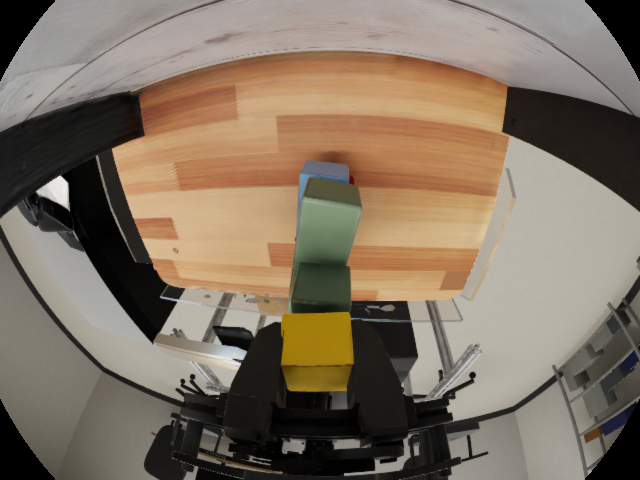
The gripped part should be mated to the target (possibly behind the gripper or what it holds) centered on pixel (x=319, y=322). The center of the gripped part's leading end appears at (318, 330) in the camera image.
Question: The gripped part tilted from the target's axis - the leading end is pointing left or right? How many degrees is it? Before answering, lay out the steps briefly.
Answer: Leading end at (318, 330)
20 mm back along its center line: (317, 367)
If it were straight, that would be at (314, 367)
The difference has a component of 3.2 px right
At about 2.34 px/mm, that's 3.2 / 2.34 = 1.4 mm
Its tail end leans asin(1.4 / 20) = 4° that way, so its leading end points left
Final answer: 4° left

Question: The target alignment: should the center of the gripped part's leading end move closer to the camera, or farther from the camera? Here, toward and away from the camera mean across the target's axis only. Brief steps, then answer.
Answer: Leading end at (318, 330), target at (319, 322)
Gap along the axis ≈ 6.5 mm
Pushed straight on, it lands at (319, 320)
Its miss has a component of 2.3 px closer to the camera
Scale that way ≈ 1.18 px/mm
Offset = 2.3 / 1.18 = 1.9 mm
Final answer: farther

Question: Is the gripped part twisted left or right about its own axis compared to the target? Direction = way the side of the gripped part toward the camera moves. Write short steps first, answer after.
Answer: Across its leading end, its midline runs from (287, 331) to (349, 329)
Matched to the target, that would run from (286, 329) to (349, 331)
So it's rolled about 6° left
Final answer: left

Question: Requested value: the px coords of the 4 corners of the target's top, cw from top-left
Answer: (290, 300), (352, 305), (344, 340), (292, 335)

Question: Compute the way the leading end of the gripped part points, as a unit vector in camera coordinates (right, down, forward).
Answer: [0.01, -0.57, 0.82]

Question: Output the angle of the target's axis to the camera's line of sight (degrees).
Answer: 54
